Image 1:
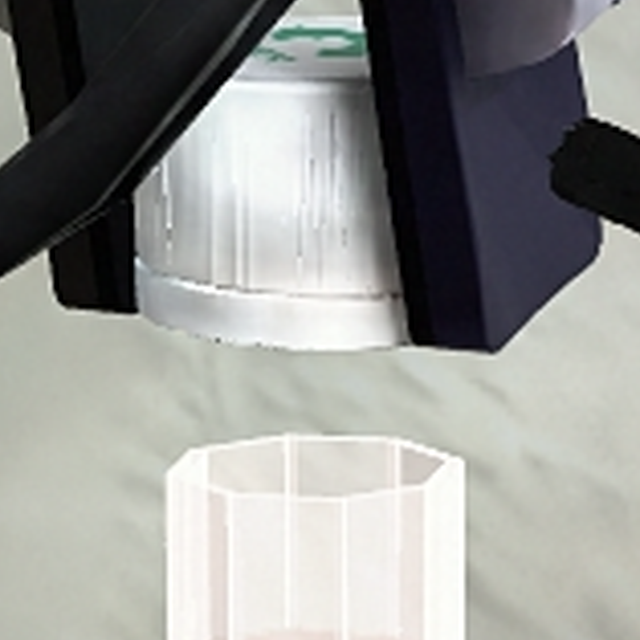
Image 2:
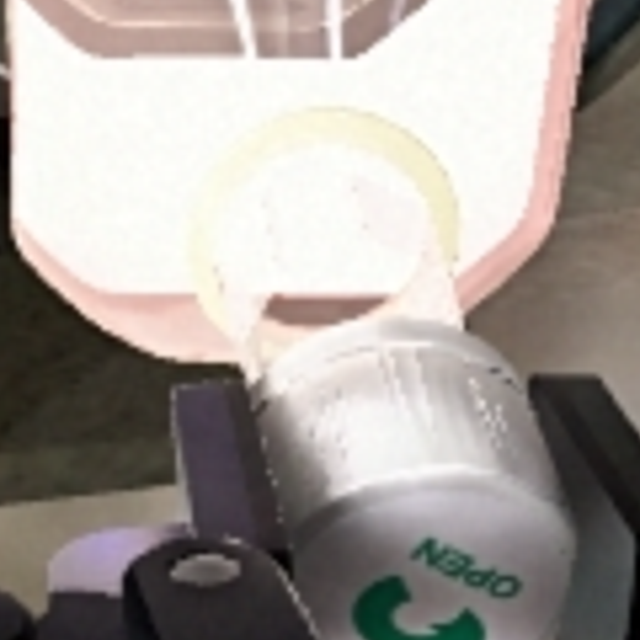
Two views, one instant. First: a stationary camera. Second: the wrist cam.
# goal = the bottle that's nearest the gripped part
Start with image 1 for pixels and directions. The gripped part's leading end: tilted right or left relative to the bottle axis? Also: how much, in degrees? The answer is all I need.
1 deg right

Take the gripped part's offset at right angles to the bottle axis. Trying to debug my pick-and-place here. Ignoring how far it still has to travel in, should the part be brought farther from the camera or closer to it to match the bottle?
Closer

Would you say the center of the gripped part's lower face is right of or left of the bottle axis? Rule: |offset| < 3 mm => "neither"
neither
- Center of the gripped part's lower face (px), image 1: (324, 315)
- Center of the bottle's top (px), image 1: (314, 466)
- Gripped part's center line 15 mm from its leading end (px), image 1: (320, 141)
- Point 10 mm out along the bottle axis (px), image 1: (313, 351)
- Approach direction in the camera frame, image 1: [0.03, 0.97, 0.24]
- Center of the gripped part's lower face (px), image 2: (377, 443)
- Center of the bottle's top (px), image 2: (352, 343)
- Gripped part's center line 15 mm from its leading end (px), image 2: (400, 541)
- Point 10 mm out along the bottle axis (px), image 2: (365, 400)
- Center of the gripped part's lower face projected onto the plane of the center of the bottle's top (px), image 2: (360, 372)
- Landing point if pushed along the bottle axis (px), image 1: (325, 455)
